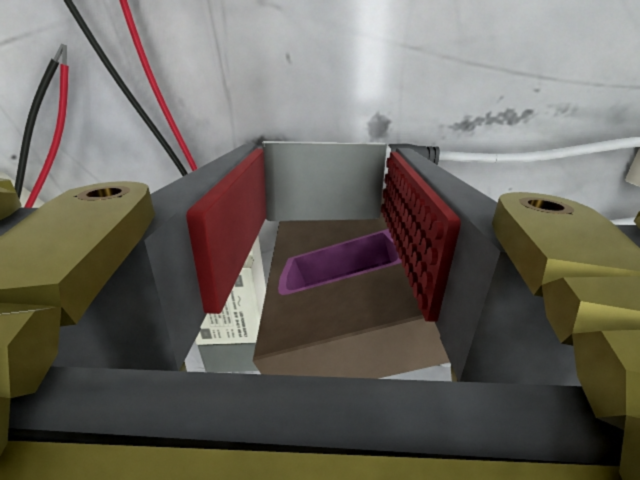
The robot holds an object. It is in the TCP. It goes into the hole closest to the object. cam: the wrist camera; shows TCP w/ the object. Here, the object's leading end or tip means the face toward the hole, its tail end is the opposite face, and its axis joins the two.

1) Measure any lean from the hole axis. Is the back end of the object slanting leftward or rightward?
It slants rightward.
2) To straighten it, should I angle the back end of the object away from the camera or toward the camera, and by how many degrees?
Toward the camera, 7 degrees
